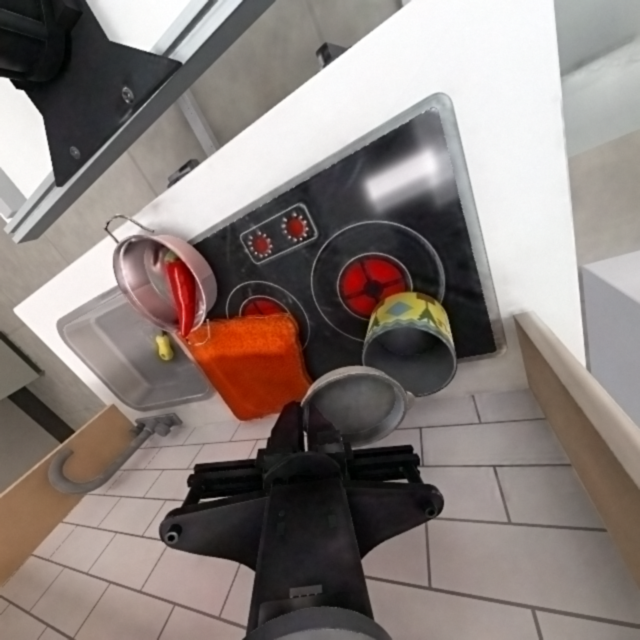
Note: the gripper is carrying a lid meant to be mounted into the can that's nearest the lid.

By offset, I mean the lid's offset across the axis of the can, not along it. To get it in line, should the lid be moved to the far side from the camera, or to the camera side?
To the camera side, 6.8 mm.
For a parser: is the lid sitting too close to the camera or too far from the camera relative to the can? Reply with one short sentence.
It is too far from the camera.
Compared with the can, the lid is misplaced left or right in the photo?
Left
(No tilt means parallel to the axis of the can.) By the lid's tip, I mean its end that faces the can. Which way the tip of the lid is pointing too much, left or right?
It points too much to the left.
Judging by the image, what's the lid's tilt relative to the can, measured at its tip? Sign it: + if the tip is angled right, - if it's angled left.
-21°
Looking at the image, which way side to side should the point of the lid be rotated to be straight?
Right
